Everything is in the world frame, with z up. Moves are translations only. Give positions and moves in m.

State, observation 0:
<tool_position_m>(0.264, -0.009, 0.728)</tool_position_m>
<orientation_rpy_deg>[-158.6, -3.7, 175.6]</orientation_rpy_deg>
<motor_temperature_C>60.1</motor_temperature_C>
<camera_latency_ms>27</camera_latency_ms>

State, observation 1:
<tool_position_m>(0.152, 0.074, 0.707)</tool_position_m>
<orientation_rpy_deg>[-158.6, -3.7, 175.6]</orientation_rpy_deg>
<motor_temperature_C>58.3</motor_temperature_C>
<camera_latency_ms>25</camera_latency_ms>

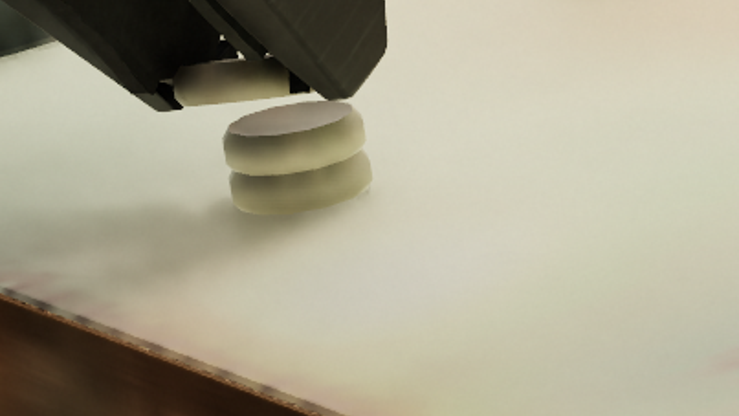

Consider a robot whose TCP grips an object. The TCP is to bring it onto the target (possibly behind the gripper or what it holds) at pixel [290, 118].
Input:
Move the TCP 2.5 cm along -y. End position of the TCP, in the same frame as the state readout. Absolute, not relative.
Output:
(0.152, 0.049, 0.707)
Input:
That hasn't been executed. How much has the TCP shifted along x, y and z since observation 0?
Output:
(-0.112, 0.083, -0.021)
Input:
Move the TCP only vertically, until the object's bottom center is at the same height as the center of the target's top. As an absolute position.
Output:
(0.152, 0.074, 0.703)
